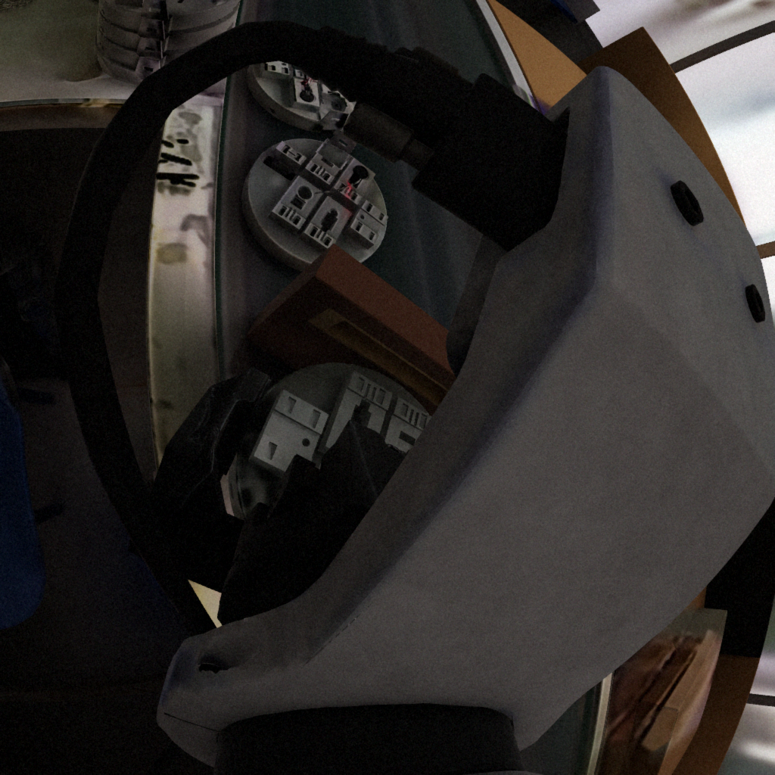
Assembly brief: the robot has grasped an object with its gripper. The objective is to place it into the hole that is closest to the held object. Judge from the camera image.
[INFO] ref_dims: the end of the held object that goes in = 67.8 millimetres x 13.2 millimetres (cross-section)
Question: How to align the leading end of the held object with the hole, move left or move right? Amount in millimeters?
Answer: 2.1 mm right
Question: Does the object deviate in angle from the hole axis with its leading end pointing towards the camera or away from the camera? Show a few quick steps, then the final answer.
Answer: Leading end at [384, 383]
20 mm back along its center line: [374, 417]
If it were straight, that would be at [370, 420]
The difference has a component of 2.8 px towards the camera
At about 0.59 px/mm, that's 2.8 / 0.59 = 4.7 mm
Its rear end leans asin(4.7 / 20) = 14° that way, so its leading end points away from the camera
Final answer: away
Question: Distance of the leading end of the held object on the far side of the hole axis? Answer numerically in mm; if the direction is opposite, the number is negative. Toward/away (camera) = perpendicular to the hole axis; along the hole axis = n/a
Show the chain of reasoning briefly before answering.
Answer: Leading end at [384, 383], hole at [396, 366]
Gap along the axis ≈ 4.2 mm
Pushed straight in, it lands at [387, 376]
Its miss has a component of 12.2 px away from the camera
Scale that way ≈ 0.83 px/mm
Offset = 12.2 / 0.83 = 14.7 mm
Final answer: 14.7
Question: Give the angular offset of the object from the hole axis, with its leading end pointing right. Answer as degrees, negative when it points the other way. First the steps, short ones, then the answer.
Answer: Leading end at [384, 383]
20 mm back along its center line: [374, 417]
If it were straight, that would be at [370, 420]
The difference has a component of 2.6 px right
At about 2.12 px/mm, that's 2.6 / 2.12 = 1.2 mm
Its rear end leans asin(1.2 / 20) = 3° that way, so its leading end points left
Final answer: -3
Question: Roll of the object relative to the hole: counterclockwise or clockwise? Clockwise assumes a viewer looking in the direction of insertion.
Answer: counterclockwise
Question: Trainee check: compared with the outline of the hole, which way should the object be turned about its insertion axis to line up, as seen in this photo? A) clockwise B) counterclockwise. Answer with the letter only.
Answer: A
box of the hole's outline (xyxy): [324, 319, 461, 404]
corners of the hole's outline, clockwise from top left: [324, 329], [343, 319], [461, 400], [437, 404]
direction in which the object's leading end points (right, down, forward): [0.24, -0.79, 0.57]
